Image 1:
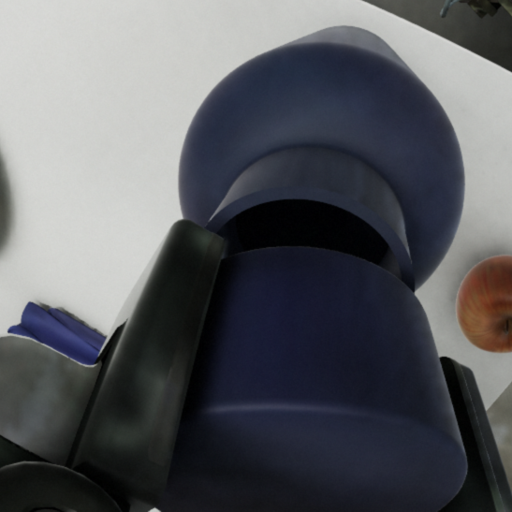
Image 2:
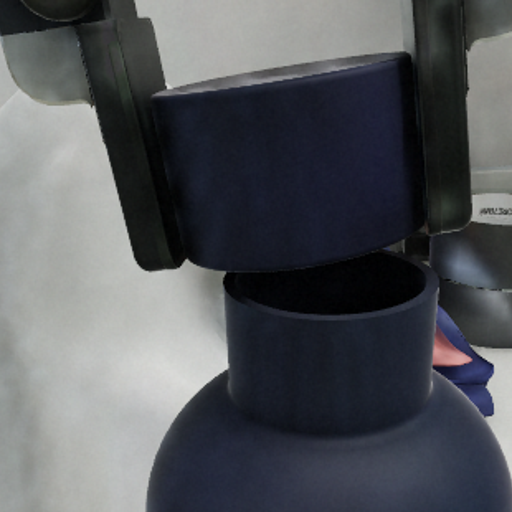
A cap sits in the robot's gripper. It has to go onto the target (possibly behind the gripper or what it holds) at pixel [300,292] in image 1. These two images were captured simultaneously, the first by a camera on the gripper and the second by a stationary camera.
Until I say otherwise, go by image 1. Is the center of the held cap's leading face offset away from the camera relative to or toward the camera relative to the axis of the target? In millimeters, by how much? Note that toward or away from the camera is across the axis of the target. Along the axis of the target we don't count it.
away, 7.7 mm

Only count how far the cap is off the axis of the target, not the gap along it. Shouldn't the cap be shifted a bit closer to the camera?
Yes

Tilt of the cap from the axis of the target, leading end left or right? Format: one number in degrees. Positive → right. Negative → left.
-6.5

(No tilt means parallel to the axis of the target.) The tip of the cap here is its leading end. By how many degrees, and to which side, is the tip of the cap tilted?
6.5° to the left

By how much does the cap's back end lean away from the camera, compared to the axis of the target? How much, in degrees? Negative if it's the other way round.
+5.7

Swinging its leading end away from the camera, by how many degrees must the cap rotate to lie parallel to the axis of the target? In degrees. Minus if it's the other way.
+5.7

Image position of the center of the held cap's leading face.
(295, 350)

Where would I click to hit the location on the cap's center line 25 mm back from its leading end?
(293, 491)

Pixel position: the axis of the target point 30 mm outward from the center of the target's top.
(270, 440)

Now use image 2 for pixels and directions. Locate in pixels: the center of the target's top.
(330, 276)

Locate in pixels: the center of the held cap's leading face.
(305, 234)

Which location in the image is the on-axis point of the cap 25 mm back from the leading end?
(282, 80)

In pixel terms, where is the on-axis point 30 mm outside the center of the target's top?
(332, 87)

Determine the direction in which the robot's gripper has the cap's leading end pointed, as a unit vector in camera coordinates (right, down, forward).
[0.15, 0.89, 0.44]

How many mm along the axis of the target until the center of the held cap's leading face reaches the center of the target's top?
5.5 mm

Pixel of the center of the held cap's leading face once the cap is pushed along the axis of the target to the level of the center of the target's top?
(306, 264)

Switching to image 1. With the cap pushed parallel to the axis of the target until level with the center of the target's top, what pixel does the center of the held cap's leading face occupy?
(299, 329)

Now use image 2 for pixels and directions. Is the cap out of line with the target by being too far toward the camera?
No
